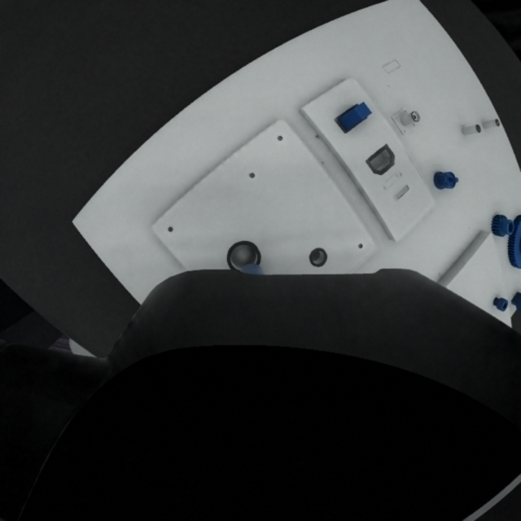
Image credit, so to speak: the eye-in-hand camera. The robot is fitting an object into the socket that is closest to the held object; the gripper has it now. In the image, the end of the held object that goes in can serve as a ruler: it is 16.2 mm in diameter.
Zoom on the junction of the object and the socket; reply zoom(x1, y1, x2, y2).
zoom(200, 210, 310, 320)
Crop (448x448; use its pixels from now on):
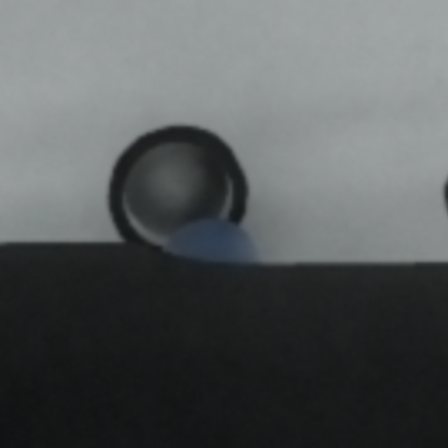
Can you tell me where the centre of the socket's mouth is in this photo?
(177, 196)
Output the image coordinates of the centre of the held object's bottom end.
(210, 267)
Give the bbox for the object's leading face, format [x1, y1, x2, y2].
[159, 217, 261, 316]
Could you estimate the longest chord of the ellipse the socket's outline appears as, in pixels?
110
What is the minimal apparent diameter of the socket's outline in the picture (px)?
106
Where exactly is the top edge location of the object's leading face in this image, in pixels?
(210, 217)
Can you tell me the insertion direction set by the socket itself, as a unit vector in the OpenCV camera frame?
[-0.10, -0.21, 0.97]
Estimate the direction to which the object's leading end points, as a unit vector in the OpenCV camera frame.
[-0.09, -0.21, 0.97]
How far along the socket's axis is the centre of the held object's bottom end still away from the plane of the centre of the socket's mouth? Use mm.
Can't tell exactly when looking along the axis: roughly 0 to 12 mm. A look from the side would settle it.
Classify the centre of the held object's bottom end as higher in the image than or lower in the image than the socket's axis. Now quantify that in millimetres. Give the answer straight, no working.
10.8 mm lower
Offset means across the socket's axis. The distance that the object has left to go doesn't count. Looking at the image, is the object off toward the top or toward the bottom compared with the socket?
It's off toward the bottom of the image.
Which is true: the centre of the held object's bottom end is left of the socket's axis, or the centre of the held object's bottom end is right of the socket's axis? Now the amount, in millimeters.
4.9 mm right
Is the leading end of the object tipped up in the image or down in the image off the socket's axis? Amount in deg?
Can't tell exactly from this view: somewhere between 25° up and 13° down. I'd look again from closer, or from another side.
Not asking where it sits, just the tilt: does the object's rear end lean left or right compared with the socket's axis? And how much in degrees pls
Unclear from this view: probably between 10° left and 27° right. A closer look or another angle would help.
